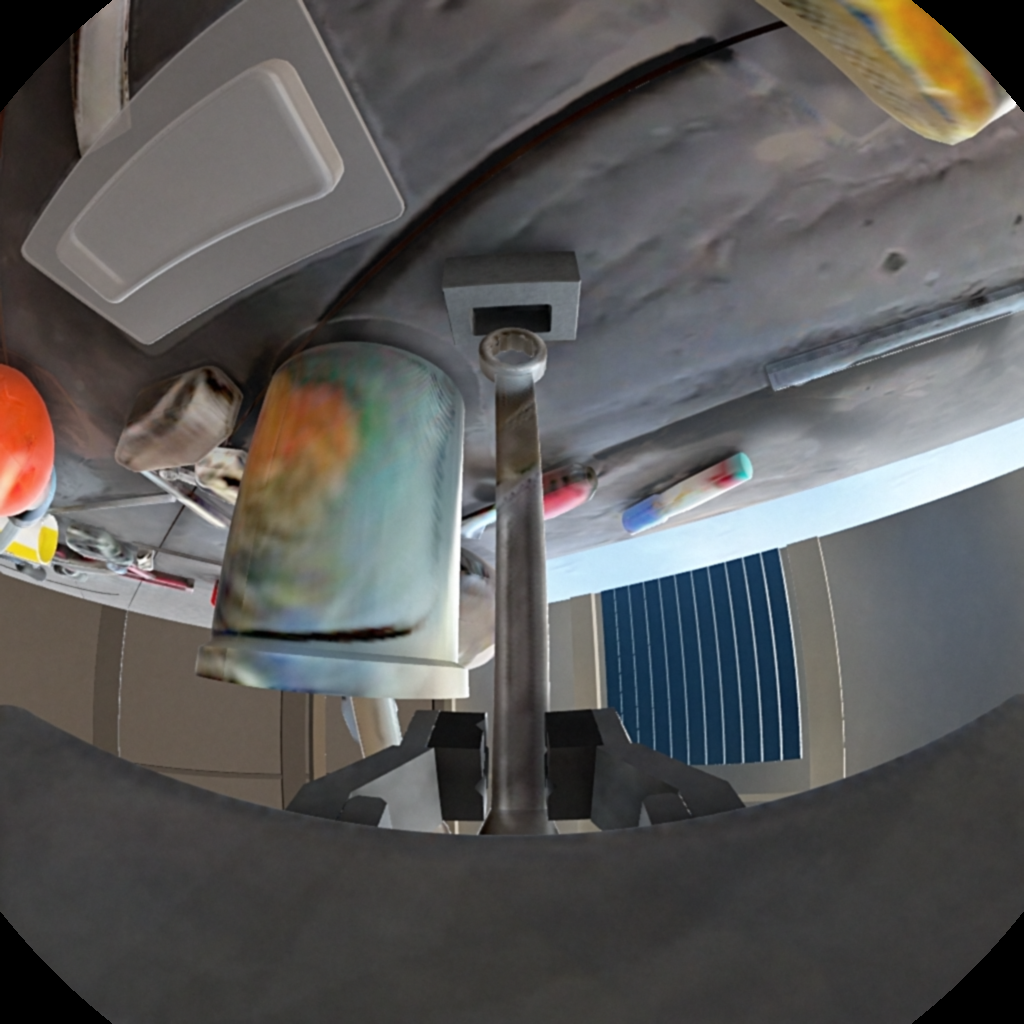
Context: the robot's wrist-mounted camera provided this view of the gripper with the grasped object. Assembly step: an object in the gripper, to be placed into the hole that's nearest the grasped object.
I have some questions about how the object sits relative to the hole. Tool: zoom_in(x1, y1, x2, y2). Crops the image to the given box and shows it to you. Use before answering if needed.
zoom_in(340, 260, 630, 550)
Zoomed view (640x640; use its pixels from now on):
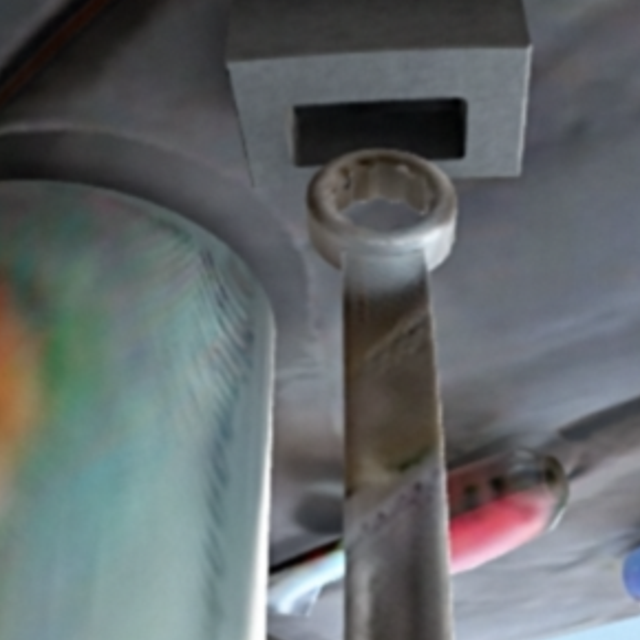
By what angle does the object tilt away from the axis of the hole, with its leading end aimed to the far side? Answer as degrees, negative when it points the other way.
6
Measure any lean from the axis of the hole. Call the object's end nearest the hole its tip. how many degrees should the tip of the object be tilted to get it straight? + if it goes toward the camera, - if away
+6°
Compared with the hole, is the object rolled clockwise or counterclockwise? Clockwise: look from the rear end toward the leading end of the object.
Clockwise
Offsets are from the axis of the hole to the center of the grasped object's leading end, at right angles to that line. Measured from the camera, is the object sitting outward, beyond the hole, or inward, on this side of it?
Outward
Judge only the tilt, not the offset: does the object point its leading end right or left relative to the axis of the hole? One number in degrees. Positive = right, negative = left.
1
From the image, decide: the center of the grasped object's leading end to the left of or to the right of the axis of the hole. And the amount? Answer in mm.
0.0 mm
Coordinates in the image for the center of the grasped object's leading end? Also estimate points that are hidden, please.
(377, 166)
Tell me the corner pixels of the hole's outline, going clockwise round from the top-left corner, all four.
(281, 106), (468, 96), (466, 159), (292, 168)
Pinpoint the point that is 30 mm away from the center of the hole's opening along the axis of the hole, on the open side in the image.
(381, 284)
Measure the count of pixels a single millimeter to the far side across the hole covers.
4.6
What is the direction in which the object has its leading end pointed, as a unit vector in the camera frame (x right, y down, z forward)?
[-0.01, -0.88, 0.47]
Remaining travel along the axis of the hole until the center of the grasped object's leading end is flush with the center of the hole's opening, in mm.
1.7 mm
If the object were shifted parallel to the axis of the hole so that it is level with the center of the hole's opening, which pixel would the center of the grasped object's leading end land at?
(377, 159)
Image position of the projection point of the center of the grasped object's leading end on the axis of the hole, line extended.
(377, 140)
